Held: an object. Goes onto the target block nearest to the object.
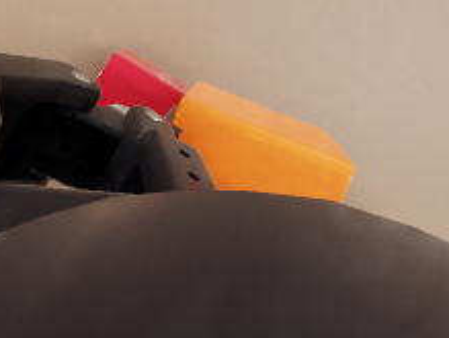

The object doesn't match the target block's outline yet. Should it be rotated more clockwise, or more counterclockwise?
It should be rotated more clockwise.
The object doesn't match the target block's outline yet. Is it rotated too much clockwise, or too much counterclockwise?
It's rotated too much counterclockwise.
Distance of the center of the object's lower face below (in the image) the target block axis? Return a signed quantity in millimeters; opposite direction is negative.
9
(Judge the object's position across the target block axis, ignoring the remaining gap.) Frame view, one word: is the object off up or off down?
down
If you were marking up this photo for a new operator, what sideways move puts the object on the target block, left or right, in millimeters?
Left, 37 mm
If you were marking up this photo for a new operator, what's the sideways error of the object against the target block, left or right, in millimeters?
Right, 37 mm
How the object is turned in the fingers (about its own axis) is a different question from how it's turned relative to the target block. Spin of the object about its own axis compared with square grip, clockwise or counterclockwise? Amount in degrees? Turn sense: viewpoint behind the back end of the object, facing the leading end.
11 degrees counterclockwise
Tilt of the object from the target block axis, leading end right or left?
Right
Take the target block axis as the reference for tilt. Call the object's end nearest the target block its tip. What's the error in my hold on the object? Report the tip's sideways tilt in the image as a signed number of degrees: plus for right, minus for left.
9°
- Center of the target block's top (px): [135, 141]
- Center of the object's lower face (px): [237, 169]
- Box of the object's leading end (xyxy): [148, 80, 327, 259]
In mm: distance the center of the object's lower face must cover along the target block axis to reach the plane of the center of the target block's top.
Unclear when looking along the axis: roughly 0 to 15 mm. A look from the side would help.
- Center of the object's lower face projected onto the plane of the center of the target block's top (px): [234, 163]
